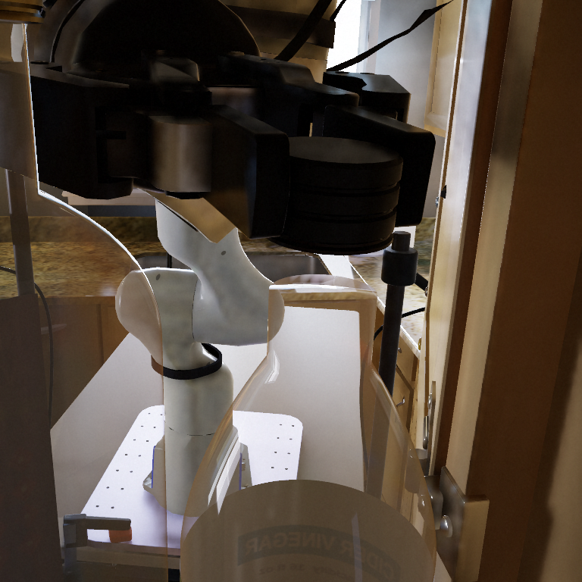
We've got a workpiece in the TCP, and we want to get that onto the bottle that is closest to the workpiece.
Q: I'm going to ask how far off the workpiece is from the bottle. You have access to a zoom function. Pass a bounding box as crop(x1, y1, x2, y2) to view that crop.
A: crop(160, 110, 450, 400)
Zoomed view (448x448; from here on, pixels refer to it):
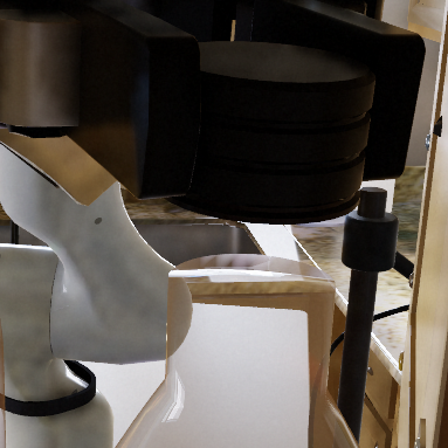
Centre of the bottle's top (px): [251, 280]
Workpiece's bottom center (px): [256, 190]
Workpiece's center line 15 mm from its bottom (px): [265, 87]
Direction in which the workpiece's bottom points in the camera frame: [-0.07, 0.92, 0.39]
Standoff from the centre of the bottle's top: 14 mm
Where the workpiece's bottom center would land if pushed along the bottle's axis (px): [250, 280]
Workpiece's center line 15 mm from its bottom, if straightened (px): [262, 86]
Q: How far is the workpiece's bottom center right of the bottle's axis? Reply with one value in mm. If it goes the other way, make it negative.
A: 0
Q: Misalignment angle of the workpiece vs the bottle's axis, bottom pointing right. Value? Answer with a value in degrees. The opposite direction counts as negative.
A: -2
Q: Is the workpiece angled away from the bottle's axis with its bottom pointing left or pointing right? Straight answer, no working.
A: Left
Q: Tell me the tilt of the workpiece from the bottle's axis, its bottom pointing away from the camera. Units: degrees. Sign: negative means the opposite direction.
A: 3
